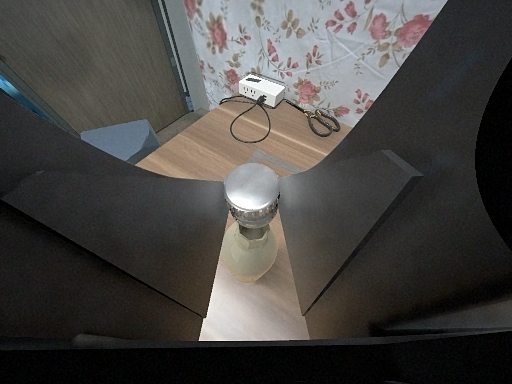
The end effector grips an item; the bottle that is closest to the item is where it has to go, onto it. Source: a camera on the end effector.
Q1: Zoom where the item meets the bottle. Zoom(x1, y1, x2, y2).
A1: zoom(190, 160, 300, 270)
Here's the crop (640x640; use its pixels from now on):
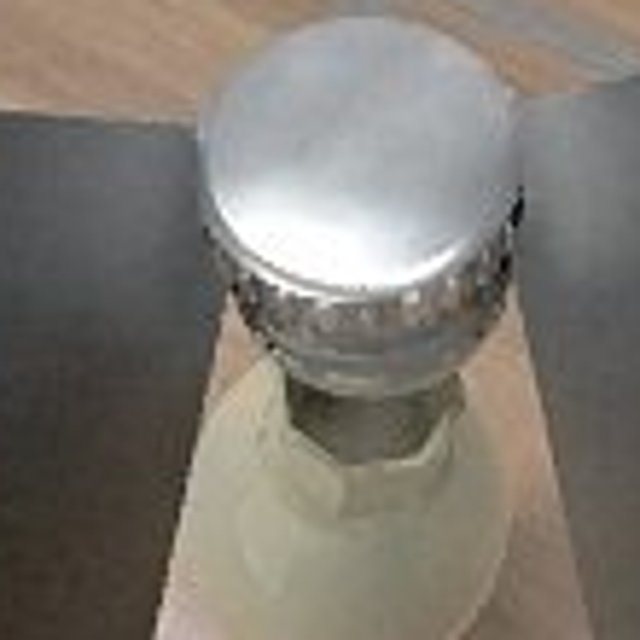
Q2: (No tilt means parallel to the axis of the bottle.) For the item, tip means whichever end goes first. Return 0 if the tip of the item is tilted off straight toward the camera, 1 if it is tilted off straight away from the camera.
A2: 1
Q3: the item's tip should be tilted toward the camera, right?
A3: yes
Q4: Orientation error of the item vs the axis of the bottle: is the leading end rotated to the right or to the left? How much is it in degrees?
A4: right, 6°
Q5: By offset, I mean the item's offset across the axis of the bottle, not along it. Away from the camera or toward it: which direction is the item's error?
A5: Away from the camera.
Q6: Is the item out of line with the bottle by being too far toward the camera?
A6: No
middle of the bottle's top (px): (367, 379)
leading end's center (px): (373, 268)
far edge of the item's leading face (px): (389, 154)
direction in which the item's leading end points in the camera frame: [0.05, 0.50, 0.87]
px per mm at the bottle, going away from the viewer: 6.8
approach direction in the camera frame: [-0.07, 0.53, 0.85]
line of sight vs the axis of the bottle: 21°
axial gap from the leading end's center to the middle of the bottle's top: 23.0 mm
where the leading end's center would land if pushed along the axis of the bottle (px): (363, 341)
